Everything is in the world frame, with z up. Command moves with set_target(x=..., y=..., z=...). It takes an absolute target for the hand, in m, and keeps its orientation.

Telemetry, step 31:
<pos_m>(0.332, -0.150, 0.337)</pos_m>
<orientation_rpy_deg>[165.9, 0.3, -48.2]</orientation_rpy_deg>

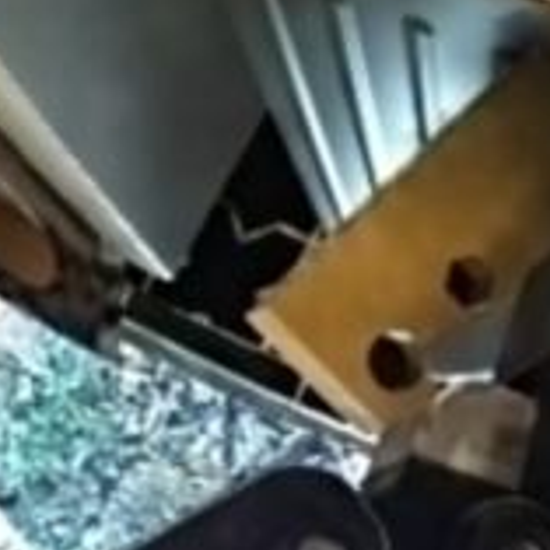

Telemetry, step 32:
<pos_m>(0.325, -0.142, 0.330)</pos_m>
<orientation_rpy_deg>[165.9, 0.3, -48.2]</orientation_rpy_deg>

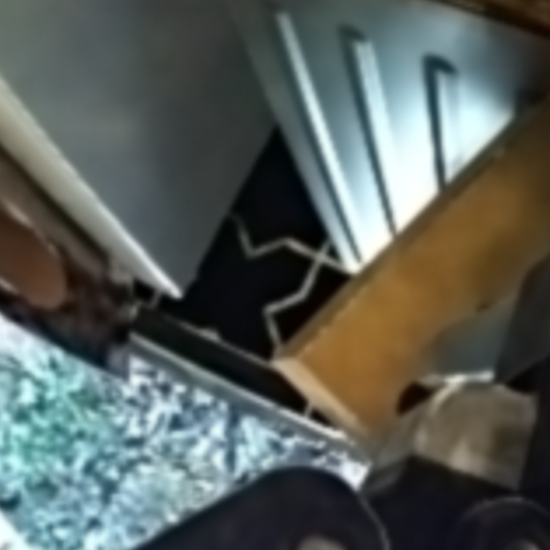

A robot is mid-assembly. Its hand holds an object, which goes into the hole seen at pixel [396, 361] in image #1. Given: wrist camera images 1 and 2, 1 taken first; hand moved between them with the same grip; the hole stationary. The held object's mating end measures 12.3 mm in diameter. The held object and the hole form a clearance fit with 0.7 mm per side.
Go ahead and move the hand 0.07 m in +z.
set_target(x=0.325, y=-0.142, z=0.400)
